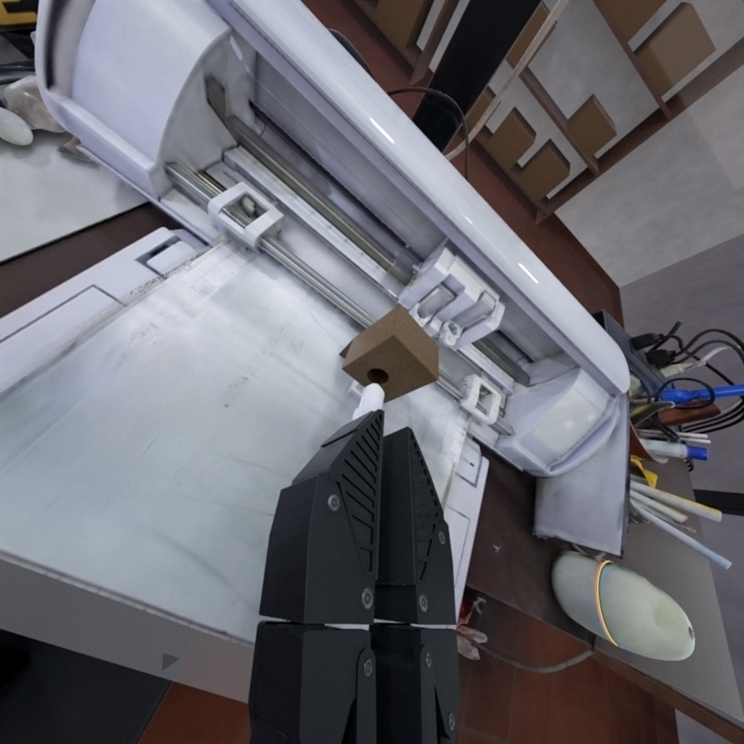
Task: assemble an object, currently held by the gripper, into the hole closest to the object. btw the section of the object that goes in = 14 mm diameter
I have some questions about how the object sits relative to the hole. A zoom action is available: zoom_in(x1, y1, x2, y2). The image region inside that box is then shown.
zoom_in(330, 330, 430, 430)
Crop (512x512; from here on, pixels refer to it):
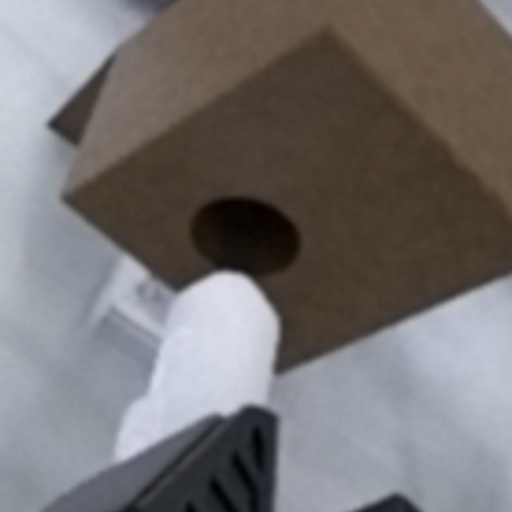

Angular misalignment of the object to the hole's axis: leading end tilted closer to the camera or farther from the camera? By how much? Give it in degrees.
8 degrees closer

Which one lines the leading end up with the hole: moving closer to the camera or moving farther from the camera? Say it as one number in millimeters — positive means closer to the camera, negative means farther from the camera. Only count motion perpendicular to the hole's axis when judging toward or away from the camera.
-6.2

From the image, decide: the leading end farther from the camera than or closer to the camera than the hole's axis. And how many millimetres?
6.2 mm closer
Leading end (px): (231, 286)
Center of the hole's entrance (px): (245, 238)
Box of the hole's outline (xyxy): [189, 196, 301, 276]
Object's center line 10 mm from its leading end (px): (217, 351)
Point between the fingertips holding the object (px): (246, 508)
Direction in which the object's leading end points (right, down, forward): [0.19, -0.79, 0.59]
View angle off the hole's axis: 47 degrees
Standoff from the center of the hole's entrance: 14.7 mm
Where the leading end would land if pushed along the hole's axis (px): (250, 207)
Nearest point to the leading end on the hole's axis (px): (226, 316)
